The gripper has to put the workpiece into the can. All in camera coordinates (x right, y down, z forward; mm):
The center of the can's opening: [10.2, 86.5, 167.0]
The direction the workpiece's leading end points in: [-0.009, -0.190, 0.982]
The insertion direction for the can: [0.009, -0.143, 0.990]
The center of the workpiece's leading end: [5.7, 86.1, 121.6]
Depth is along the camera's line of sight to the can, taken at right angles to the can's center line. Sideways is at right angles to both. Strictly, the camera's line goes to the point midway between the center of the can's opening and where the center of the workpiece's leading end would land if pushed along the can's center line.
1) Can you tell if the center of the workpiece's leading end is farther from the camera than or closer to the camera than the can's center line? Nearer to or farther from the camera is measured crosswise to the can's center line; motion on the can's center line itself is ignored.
closer
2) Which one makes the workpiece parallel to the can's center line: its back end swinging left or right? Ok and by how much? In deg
left, 1°
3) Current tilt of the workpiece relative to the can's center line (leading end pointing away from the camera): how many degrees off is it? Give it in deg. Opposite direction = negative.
-3
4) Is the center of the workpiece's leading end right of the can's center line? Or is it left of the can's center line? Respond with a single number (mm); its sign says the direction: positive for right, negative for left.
-3.7
